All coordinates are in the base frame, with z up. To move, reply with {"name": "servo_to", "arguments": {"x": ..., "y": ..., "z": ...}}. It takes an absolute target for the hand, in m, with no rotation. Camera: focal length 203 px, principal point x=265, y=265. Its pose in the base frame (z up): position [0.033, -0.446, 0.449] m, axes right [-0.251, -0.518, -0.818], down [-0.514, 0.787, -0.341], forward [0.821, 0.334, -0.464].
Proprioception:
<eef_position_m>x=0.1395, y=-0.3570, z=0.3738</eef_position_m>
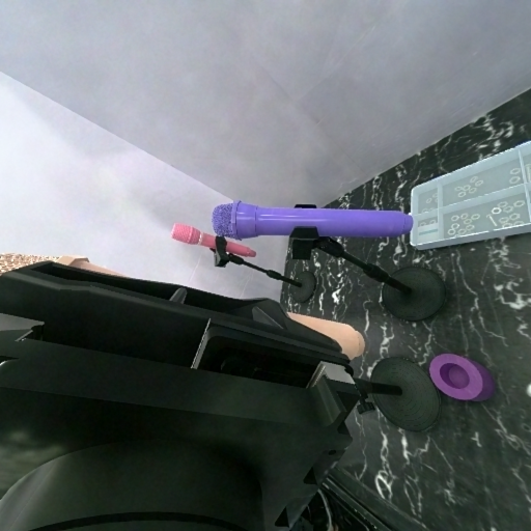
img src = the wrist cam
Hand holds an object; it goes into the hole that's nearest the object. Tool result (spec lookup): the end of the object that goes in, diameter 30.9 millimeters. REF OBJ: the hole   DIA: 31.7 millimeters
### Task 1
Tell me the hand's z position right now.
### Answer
0.3738 m

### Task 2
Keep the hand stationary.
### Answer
{"name": "servo_to", "arguments": {"x": 0.1395, "y": -0.3570, "z": 0.3738}}
